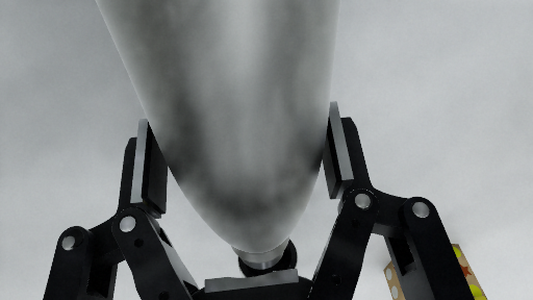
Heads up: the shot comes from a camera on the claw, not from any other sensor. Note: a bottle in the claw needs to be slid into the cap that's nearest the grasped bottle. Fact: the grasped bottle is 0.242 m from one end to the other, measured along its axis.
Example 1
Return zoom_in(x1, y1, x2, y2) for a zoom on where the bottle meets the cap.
zoom_in(170, 60, 410, 300)
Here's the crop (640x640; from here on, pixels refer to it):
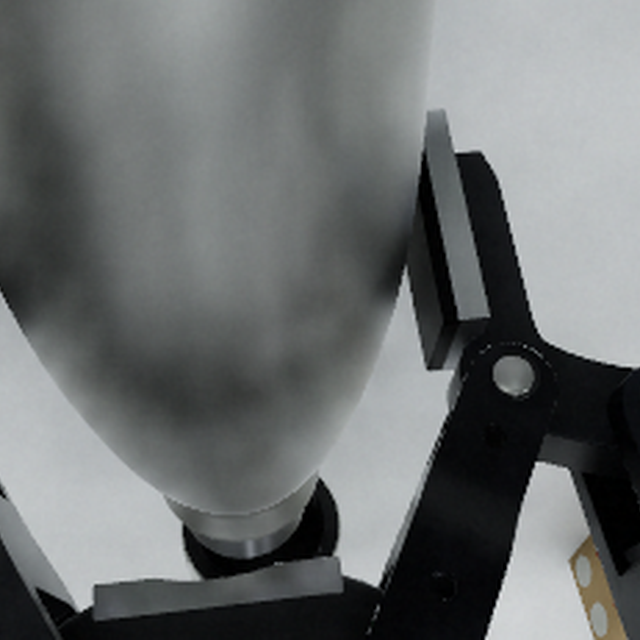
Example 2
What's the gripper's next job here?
Swing the bottle's rear end 5° farther from the camera, pivoting on its leading end. Move the bottle 4 mm right and 2 mm closer to the camera. Then push it straight in.
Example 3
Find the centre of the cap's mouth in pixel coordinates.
(260, 520)
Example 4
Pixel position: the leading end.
(243, 497)
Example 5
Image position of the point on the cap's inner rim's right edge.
(323, 512)
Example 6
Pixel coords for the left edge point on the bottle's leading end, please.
(182, 505)
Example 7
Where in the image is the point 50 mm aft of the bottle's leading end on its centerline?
(228, 397)
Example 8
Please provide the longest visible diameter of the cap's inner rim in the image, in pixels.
127 px
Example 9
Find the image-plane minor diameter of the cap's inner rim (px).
116 px
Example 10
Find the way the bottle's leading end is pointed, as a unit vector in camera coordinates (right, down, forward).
[0.05, 0.65, 0.76]
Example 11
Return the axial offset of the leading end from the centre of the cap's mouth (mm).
9 mm
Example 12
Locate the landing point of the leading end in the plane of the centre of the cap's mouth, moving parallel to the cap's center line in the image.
(245, 514)
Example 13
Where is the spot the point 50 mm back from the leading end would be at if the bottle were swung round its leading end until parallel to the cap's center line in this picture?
(229, 381)
